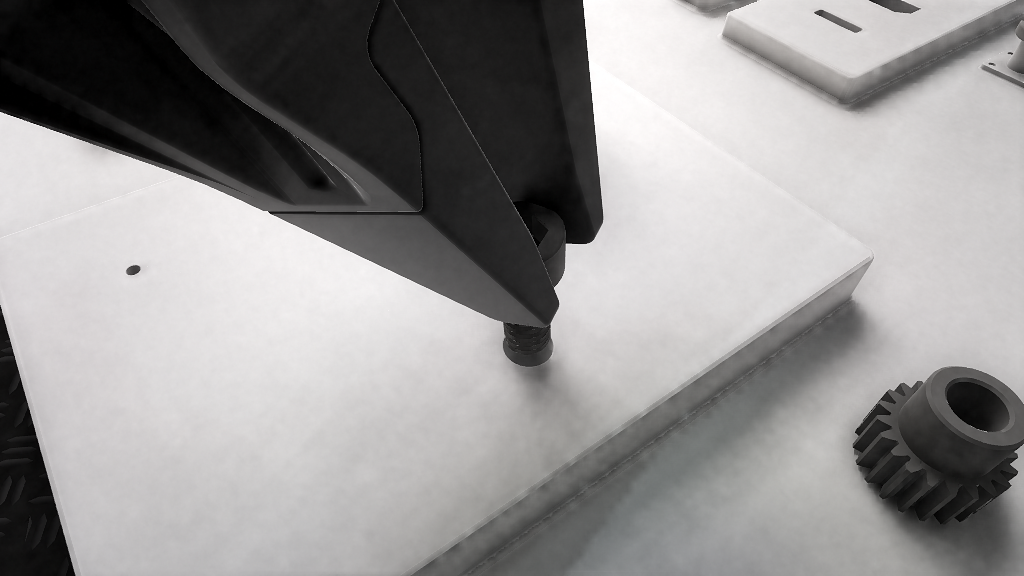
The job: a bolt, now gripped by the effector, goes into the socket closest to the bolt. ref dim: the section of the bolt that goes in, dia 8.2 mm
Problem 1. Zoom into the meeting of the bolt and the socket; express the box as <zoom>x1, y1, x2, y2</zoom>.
<zoom>470, 300, 570, 400</zoom>
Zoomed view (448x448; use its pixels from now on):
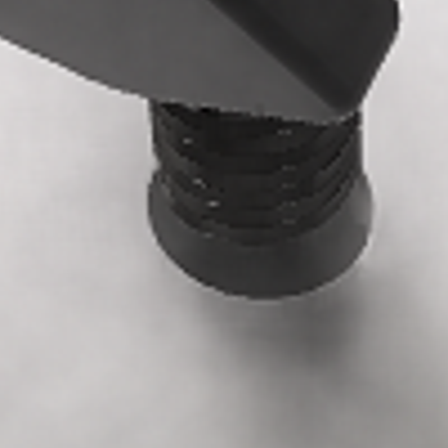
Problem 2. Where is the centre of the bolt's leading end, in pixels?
[258, 161]
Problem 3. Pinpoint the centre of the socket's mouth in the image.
[261, 203]
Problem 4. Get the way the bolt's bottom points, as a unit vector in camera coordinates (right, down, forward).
[0.05, 0.58, 0.81]
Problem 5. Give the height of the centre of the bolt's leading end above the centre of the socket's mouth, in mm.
2.8 mm
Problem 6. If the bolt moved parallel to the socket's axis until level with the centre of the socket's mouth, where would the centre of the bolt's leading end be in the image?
[255, 203]
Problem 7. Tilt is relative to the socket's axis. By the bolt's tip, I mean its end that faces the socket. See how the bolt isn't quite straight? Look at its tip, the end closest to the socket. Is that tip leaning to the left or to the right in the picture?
Right
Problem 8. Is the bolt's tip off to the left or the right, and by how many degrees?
The right, 4.3°
